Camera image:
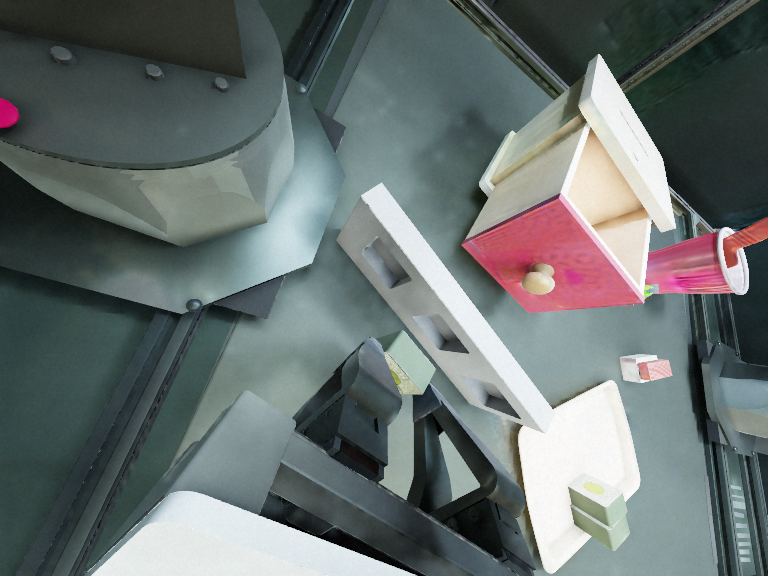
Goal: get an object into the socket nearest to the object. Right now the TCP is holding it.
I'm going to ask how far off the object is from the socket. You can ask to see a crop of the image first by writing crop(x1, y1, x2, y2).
crop(340, 250, 510, 420)
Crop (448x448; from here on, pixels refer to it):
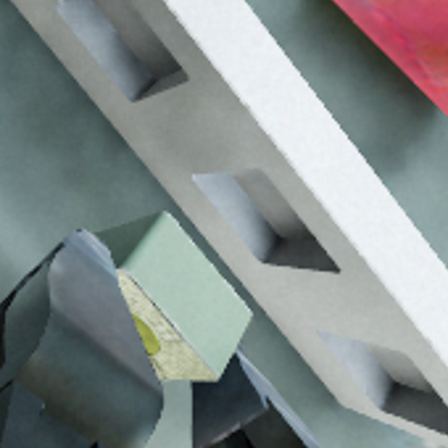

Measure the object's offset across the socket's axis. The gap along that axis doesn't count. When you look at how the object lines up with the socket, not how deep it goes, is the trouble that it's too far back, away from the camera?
No

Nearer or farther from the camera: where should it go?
farther

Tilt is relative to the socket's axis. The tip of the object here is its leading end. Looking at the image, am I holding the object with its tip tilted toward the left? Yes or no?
Yes

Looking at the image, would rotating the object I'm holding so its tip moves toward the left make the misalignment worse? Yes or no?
Yes

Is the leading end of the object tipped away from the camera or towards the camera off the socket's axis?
Away

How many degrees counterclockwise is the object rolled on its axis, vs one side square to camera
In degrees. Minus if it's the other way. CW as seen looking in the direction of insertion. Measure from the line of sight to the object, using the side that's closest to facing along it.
-25.7
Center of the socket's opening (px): [260, 221]
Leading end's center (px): [167, 271]
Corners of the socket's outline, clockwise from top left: [189, 175], [261, 168], [344, 274], [260, 263]
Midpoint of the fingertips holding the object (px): [150, 291]
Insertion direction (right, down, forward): [0.68, -0.62, 0.40]
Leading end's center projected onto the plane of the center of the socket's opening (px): [241, 188]
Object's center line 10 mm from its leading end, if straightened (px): [144, 298]
